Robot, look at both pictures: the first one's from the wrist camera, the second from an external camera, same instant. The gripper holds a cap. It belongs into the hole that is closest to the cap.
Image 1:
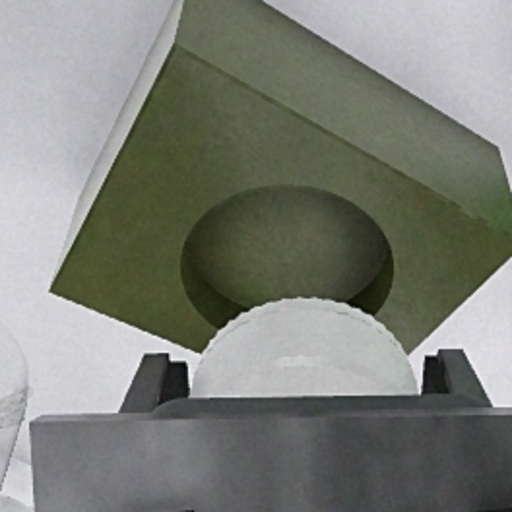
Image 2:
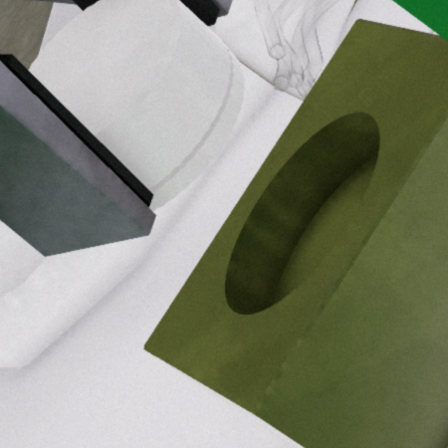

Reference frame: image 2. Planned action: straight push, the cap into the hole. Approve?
Not yet. Tilt the cap's back end 7 degrees toward the bottom of the picture and 12 degrees away from the viewer, pivoting on its leading end. Move the cap 0.32 cm toward the top of the picture and 0.15 cm away from the viewer. Then guide it straight in.
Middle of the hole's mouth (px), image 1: (287, 275)
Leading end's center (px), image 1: (303, 394)
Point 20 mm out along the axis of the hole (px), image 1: (285, 347)
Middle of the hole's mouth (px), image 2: (301, 212)
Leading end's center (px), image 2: (158, 135)
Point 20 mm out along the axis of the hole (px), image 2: (213, 151)
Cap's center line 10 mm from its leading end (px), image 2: (121, 100)
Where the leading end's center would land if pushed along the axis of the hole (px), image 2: (293, 229)
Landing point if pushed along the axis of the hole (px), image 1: (304, 278)
